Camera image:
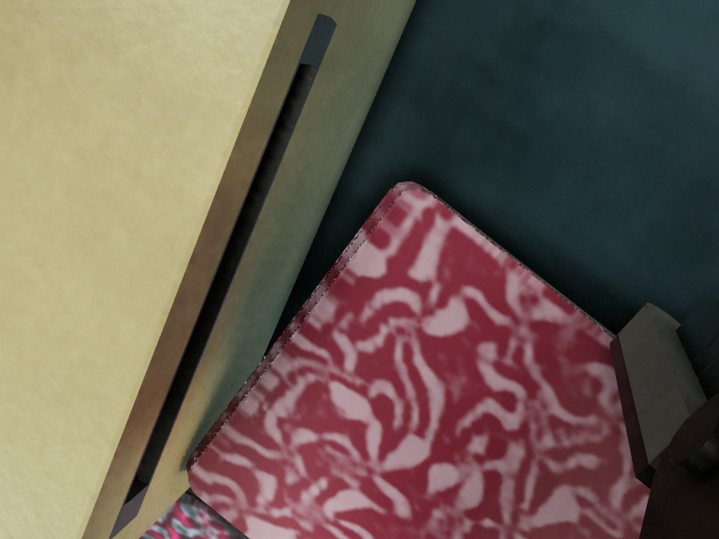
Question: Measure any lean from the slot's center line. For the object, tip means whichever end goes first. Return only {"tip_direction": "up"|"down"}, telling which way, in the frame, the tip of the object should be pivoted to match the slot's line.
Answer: {"tip_direction": "down"}
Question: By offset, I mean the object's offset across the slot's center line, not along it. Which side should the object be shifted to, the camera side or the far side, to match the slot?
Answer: The camera side, 14.9 mm.
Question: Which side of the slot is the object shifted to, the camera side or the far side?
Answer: The far side, 14.9 mm.
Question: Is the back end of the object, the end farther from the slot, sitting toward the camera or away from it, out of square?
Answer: Away from it
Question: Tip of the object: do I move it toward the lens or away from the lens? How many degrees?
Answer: Away from the lens, 8.3°
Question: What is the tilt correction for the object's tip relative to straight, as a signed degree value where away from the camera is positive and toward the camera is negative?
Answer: +8.3°
